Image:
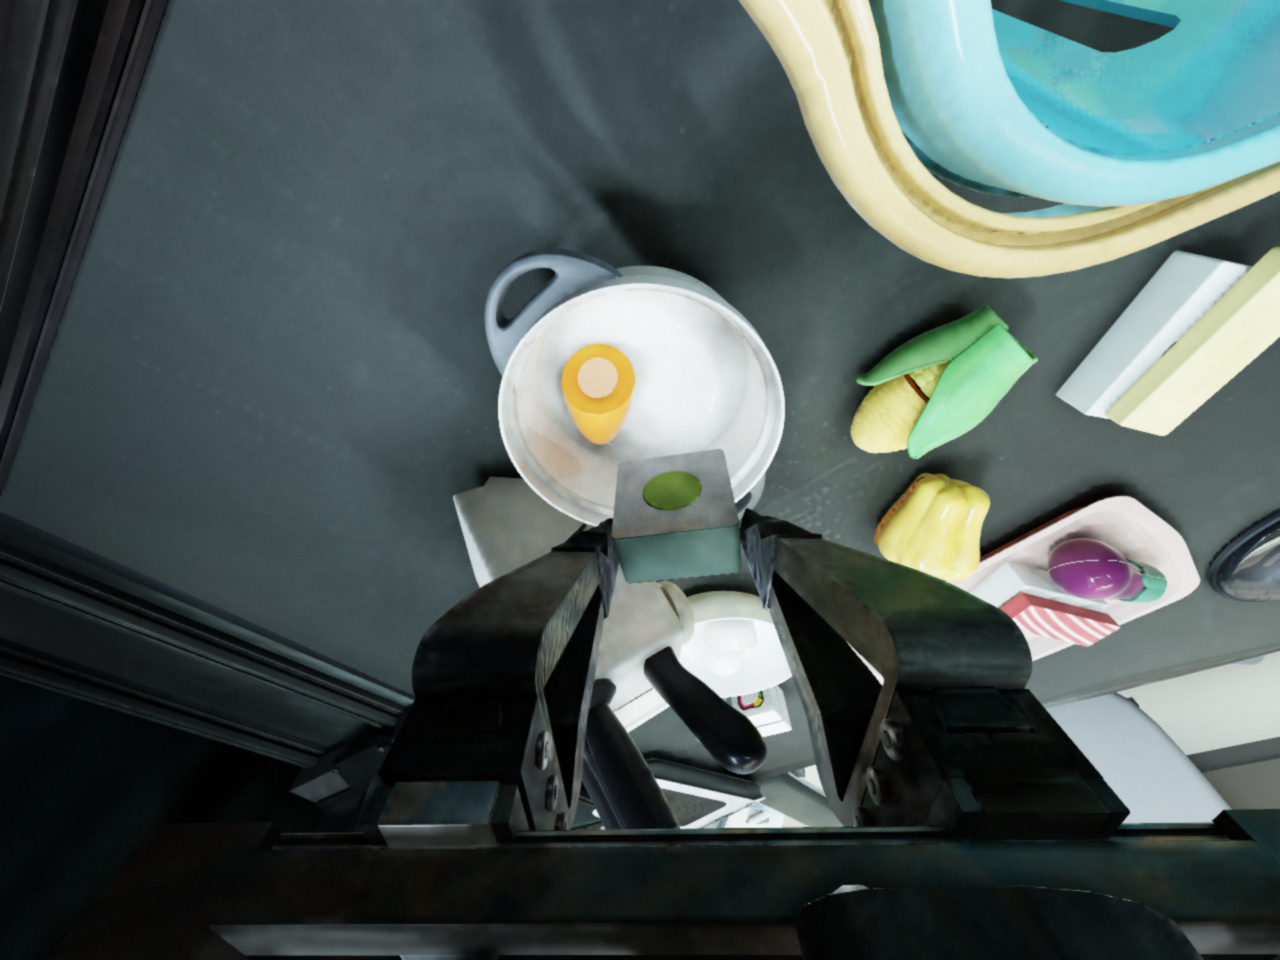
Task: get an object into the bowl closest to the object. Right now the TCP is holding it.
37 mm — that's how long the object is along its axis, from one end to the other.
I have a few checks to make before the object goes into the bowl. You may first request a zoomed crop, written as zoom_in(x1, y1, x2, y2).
zoom_in(380, 190, 990, 800)
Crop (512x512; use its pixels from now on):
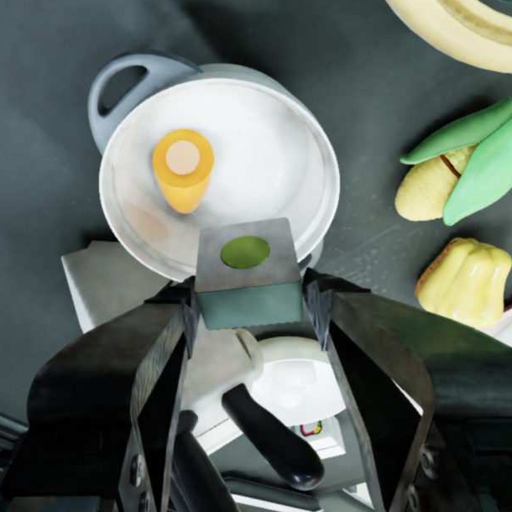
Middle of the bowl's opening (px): (219, 203)
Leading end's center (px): (246, 241)
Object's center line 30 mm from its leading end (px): (249, 293)
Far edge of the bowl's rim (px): (223, 285)
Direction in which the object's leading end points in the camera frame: [0.02, -0.63, 0.78]
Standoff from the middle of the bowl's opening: 29.5 mm
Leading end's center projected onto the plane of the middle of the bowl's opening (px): (243, 204)
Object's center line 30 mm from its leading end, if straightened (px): (250, 292)
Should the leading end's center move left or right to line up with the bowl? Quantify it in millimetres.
Left, 12.1 mm
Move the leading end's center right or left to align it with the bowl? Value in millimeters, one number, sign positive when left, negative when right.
12.1
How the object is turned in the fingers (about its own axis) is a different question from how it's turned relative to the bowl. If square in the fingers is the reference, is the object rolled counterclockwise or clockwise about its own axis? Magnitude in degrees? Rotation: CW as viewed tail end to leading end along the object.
Counterclockwise, 8 degrees
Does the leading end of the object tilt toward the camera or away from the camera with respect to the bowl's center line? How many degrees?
Toward, 1 degree
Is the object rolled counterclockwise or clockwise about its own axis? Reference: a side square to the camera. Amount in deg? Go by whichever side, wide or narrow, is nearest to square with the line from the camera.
Counterclockwise, 5 degrees
